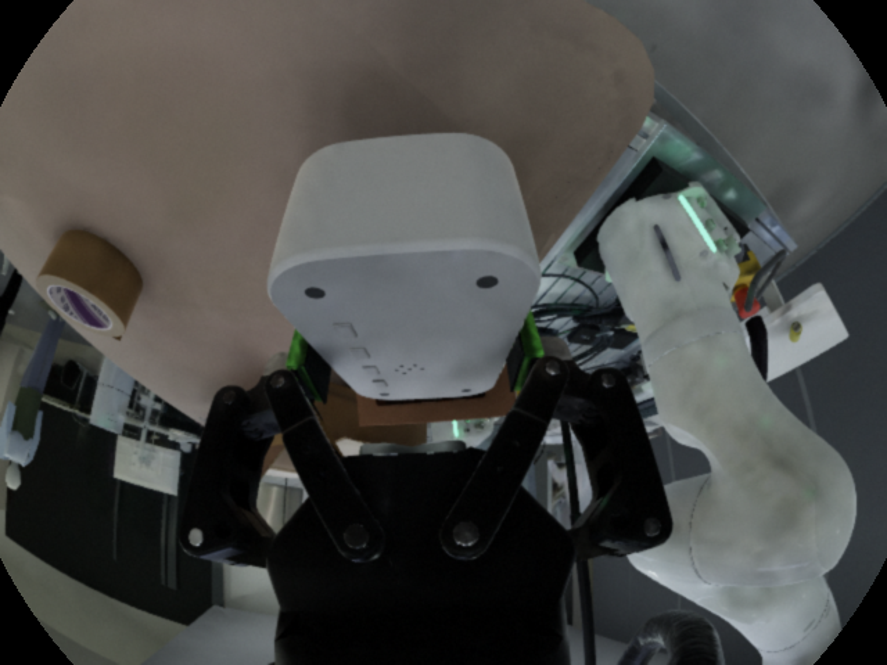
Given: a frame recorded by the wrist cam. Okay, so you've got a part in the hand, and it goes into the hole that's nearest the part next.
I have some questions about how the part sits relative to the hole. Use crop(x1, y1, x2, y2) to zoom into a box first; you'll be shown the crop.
crop(30, 0, 560, 530)
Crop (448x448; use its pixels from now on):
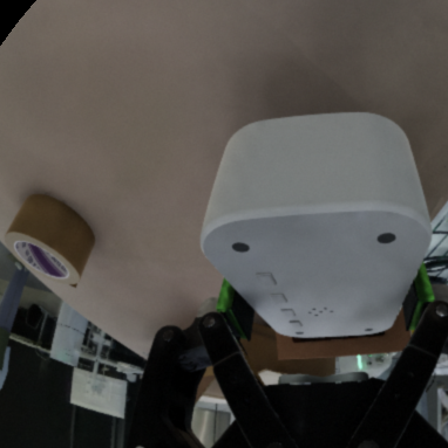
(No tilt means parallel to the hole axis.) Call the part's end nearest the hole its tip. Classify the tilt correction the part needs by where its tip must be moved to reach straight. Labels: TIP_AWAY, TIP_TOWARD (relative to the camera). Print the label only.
TIP_TOWARD
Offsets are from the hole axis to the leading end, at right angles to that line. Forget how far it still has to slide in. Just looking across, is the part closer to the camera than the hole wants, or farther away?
closer
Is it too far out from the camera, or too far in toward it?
Too far in toward the camera, 6.9 mm.
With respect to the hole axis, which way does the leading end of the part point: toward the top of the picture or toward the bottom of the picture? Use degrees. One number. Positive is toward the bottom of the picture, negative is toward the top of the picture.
18
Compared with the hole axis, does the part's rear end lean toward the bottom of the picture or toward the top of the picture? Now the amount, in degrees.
18 degrees up
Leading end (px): (334,305)
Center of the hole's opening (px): (333,310)
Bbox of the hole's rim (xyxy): [288, 273, 385, 343]
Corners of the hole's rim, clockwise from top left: (288,286), (378,273), (385,335), (292,343)
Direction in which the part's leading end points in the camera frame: [0.01, 0.41, 0.91]
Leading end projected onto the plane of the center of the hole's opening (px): (342,307)
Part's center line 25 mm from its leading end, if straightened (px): (322,303)
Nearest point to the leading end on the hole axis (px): (324,308)
